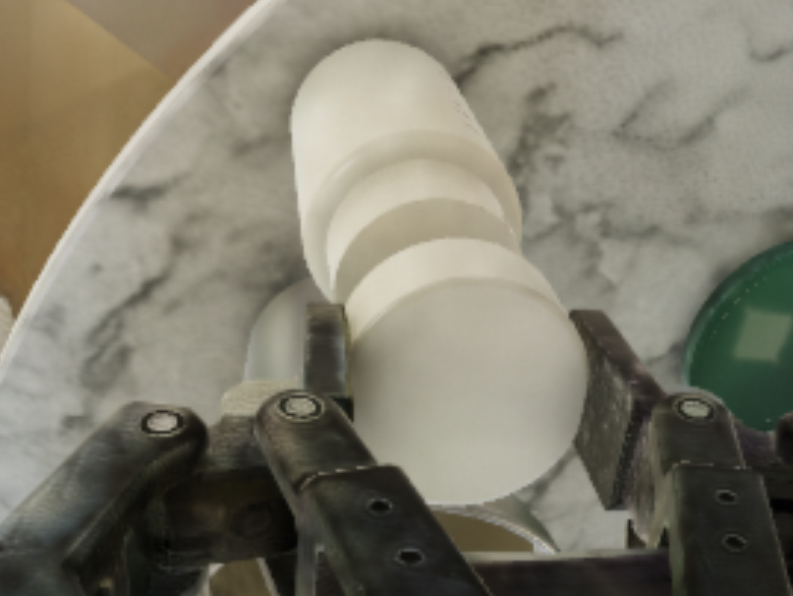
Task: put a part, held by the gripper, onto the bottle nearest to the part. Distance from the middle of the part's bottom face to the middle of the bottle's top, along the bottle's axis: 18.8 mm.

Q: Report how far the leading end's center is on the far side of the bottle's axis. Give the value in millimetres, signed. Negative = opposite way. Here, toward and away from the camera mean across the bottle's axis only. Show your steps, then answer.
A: Leading end at [451, 351], bottle at [431, 288]
Gap along the axis ≈ 18.8 mm
Pushed straight on, it lands at [434, 298]
Its miss has a component of 10.4 px away from the camera
Scale that way ≈ 4.01 px/mm
Offset = 10.4 / 4.01 = 2.6 mm
Answer: 2.6

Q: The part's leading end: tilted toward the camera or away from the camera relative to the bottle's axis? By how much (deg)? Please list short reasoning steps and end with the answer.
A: If it were straight, the part would be seen about 38° from end-on
It's seen about 29° from end-on
Its tail end leans 38 - 29 = 9° toward the camera, so its leading end points away from the camera
Answer: Away, 9°

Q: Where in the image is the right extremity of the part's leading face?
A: [565, 313]

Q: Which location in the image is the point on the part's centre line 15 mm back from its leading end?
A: [464, 390]

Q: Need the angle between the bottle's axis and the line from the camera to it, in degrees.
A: 34°

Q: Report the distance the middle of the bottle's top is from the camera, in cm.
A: 18.9 cm

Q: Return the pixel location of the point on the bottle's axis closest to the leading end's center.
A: [448, 341]
